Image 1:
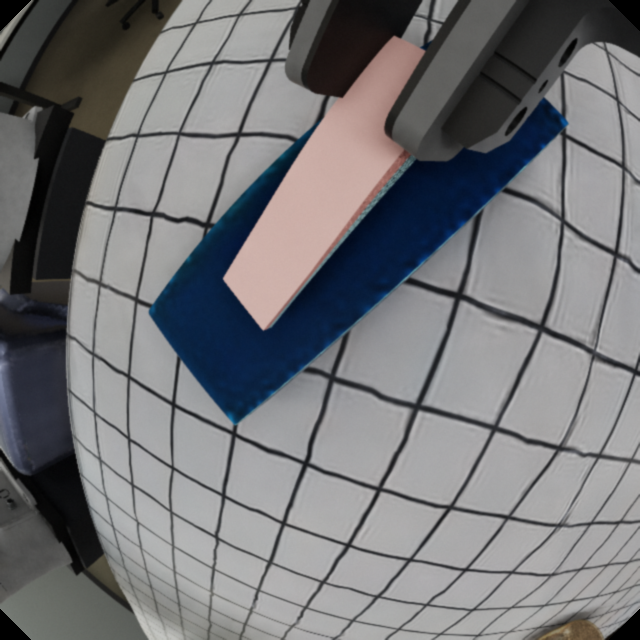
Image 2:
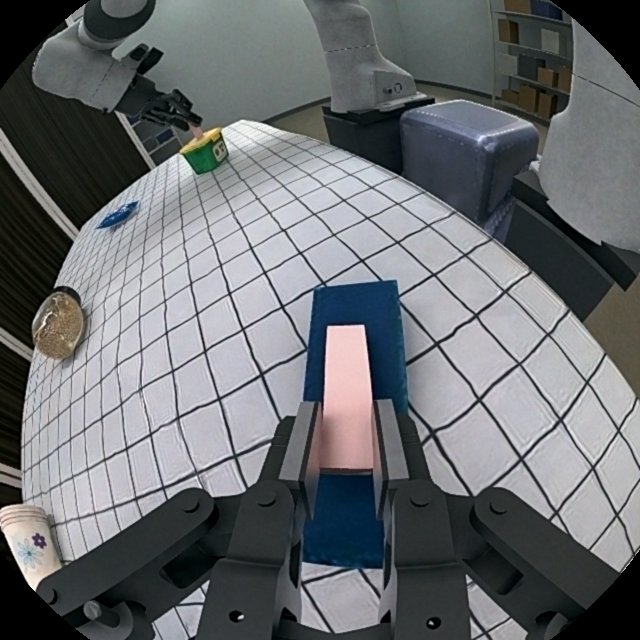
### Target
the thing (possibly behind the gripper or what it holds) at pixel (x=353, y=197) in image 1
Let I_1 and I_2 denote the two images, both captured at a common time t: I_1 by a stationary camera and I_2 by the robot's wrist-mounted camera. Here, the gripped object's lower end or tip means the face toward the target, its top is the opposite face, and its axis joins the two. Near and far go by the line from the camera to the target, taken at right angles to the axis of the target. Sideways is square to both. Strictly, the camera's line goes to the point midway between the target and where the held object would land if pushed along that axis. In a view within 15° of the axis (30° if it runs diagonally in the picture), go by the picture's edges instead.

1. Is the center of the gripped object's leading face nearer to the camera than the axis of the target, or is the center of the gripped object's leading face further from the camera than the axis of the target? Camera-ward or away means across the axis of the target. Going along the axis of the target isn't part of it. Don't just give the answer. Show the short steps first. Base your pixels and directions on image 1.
Image 1: lower end at (336, 189), target at (353, 197)
Image 2: lower end at (346, 392), target at (353, 409)
Let g be the gap along the axis, d the offset away from image 1's camera, and s the offset to the right in image 1
s ≈ -3.2 mm
In image 1 it looks 3.1 mm out along the axis: 0.31 g + 0.95 d + 0.06 s = 3.1
In image 2 it looks 7.8 mm out along the axis: 0.26 g - 0.74 d - 0.61 s = 7.8
Solving: g = 16.8 mm, d = -2.0 mm
Answer: Nearer
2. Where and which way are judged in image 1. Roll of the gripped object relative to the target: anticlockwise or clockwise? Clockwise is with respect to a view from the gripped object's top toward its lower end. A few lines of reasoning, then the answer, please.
Across its lower end, its midline runs from (251, 300) to (438, 75)
Matched to the target, that would run from (247, 295) to (445, 79)
So it's rolled about 3° anticlockwise
Answer: Anticlockwise
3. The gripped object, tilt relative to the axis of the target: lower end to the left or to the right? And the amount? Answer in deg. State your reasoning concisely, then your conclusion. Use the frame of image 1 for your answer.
Lower end at (336, 189)
10 mm back along its center line: (315, 179)
If it were straight, that would be at (327, 174)
The difference has a component of 13.4 px to the left
At about 5.06 px/mm, that's 13.4 / 5.06 = 2.6 mm
Its top leans asin(2.6 / 10) = 15° that way, so its lower end points to the right
Answer: 15 degrees right
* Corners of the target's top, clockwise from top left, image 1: (145, 312), (455, 25), (572, 123), (233, 428)
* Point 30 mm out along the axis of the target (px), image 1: (335, 152)
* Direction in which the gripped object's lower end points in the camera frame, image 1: [0.45, -0.19, 0.87]
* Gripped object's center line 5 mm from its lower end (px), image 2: (346, 386)
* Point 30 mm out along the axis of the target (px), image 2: (343, 391)
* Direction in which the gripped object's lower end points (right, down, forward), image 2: [0.12, 0.72, 0.68]
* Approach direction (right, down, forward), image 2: [0.24, 0.53, 0.82]
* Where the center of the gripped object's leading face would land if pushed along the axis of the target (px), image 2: (352, 402)
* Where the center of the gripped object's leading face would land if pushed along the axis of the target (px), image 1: (345, 207)
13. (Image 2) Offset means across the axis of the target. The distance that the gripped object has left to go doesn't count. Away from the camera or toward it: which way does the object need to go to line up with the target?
toward
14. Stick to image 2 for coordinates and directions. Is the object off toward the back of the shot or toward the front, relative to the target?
Toward the back
